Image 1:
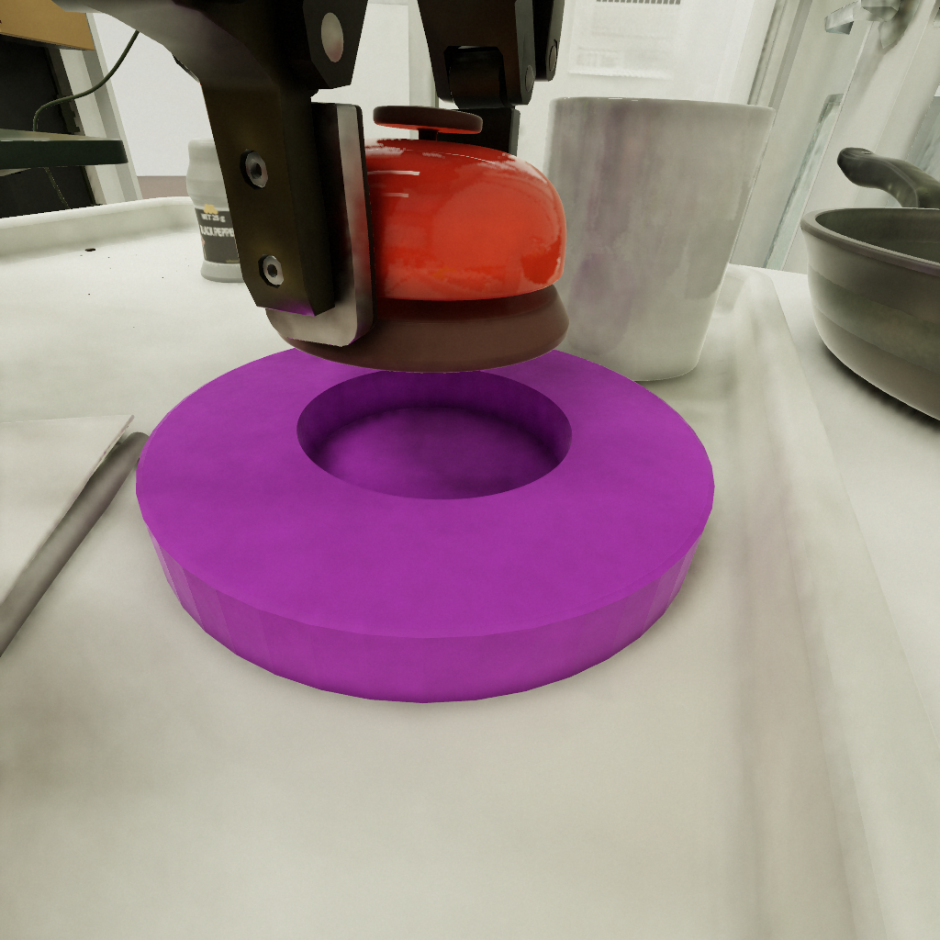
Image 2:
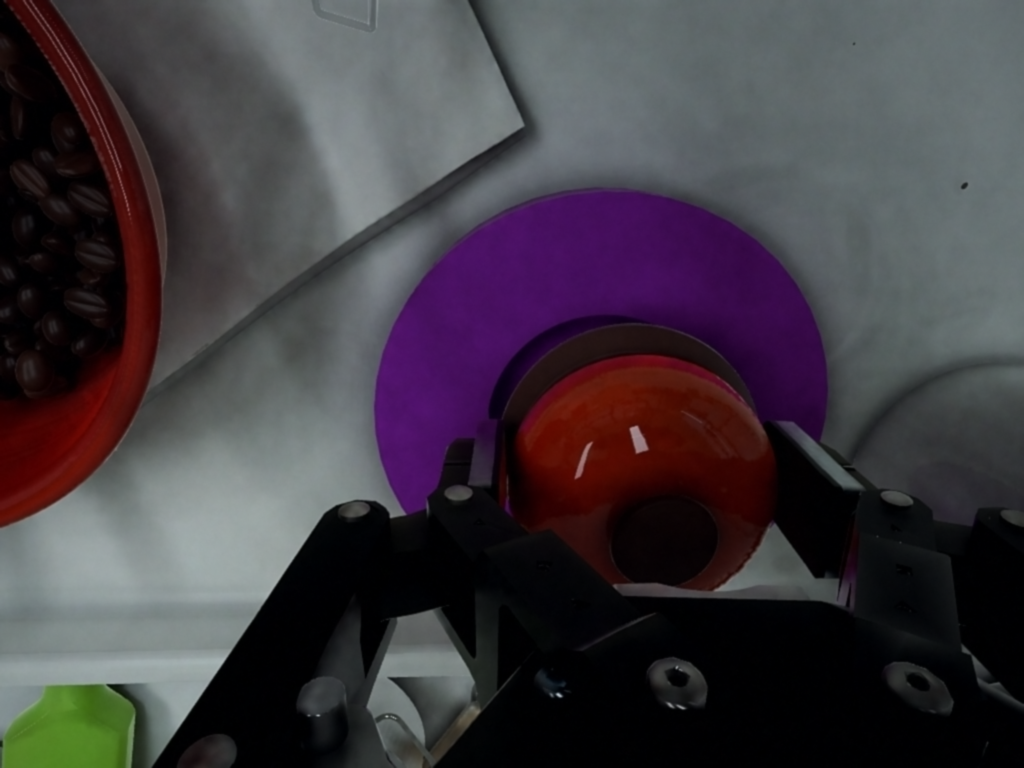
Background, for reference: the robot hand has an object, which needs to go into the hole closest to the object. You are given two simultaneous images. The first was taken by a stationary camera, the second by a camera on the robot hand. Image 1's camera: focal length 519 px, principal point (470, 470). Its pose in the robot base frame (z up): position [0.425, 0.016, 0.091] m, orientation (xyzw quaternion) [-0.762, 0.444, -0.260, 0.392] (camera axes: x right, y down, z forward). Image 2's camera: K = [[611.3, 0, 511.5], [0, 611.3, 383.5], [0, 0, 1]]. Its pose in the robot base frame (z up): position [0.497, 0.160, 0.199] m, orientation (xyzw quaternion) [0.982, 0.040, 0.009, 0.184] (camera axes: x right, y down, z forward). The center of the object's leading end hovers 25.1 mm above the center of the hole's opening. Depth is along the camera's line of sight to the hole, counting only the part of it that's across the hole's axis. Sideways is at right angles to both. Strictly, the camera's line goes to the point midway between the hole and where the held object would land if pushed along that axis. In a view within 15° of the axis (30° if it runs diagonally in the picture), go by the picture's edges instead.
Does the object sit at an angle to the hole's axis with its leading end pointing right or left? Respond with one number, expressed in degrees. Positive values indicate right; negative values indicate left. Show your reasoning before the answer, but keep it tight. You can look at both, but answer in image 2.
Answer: Leading end at (624, 448)
30 mm back along its center line: (648, 507)
If it were straight, that would be at (647, 508)
The difference has a component of 1.8 px right
At about 4.4 px/mm, that's 1.8 / 4.4 = 0.4 mm
Its rear end leans asin(0.4 / 30) = 1° that way, so its leading end points left
Answer: -1

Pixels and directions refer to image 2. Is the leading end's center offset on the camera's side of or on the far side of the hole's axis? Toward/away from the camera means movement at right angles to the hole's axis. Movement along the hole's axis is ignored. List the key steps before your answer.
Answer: Image 2: leading end at (624, 448), hole at (599, 427)
Image 1: leading end at (424, 322), hole at (436, 419)
Let g be the gap along the axis, d the offset away from image 2's camera, and s the offset to the right in image 2
s ≈ 4.7 mm
In image 2 it looks 7.6 mm out along the axis: 0.45 g + 0.89 d - 0.02 s = 7.6
In image 1 it looks 24.4 mm out along the axis: 0.88 g - 0.05 d + 0.47 s = 24.4
Solving: g = 25.0 mm, d = -4.0 mm
Answer: Camera's side

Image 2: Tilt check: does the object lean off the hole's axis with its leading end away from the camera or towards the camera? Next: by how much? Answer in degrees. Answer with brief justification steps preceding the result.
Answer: If it were straight, the object would be seen about 29° from end-on
It's seen about 29° from end-on
Its rear end leans 29 - 29 = 0°
Answer: 0°

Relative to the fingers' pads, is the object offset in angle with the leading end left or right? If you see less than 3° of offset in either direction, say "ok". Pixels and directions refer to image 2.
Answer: ok

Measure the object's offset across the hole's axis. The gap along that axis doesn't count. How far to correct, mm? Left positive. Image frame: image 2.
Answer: 4.7 mm
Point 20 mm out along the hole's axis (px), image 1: (437, 348)
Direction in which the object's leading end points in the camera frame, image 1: [-0.04, 0.84, 0.54]
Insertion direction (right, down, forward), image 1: [-0.05, 0.83, 0.56]
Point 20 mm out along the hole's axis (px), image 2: (609, 457)
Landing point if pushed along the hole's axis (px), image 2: (610, 411)
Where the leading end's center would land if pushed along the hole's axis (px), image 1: (424, 410)
